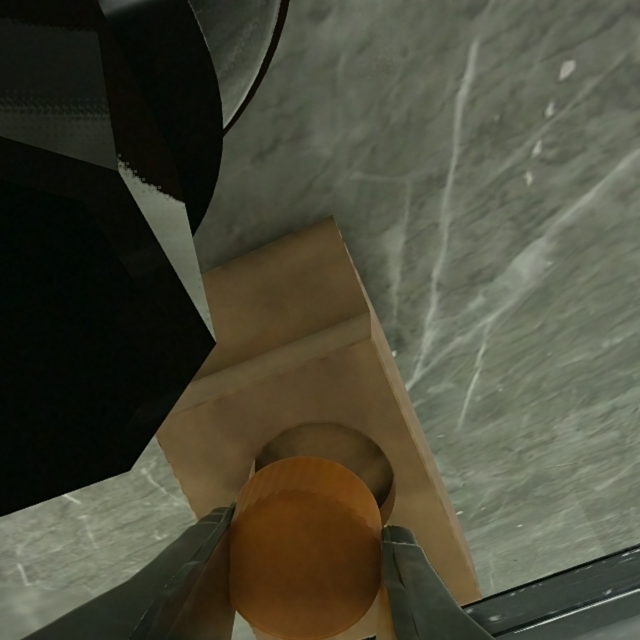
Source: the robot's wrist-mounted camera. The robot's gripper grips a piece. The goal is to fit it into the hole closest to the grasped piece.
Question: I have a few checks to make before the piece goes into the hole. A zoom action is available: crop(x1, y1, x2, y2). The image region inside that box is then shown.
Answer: crop(200, 360, 480, 640)
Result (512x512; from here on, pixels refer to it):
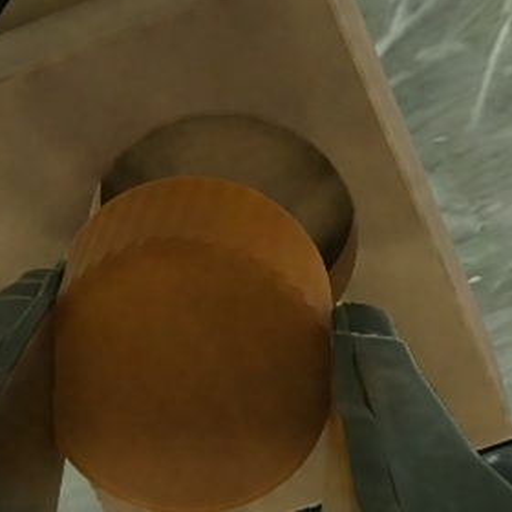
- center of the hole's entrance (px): (222, 237)
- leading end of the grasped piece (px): (193, 307)
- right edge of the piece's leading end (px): (330, 325)
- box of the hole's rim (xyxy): [89, 111, 357, 358]
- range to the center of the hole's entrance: 15.6 cm
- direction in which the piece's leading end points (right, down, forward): [0.04, -0.18, 0.98]
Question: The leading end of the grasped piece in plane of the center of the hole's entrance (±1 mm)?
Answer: no
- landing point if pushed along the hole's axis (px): (200, 259)
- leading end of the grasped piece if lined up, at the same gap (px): (217, 284)
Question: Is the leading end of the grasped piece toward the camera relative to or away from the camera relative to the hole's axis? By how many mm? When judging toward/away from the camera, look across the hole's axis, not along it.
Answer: away, 3.0 mm
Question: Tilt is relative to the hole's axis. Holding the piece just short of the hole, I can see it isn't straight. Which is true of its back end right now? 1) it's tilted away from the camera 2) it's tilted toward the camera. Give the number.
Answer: 2
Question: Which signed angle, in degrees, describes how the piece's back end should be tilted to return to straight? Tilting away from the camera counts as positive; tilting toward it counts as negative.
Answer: +3.5°
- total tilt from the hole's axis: 3.5°
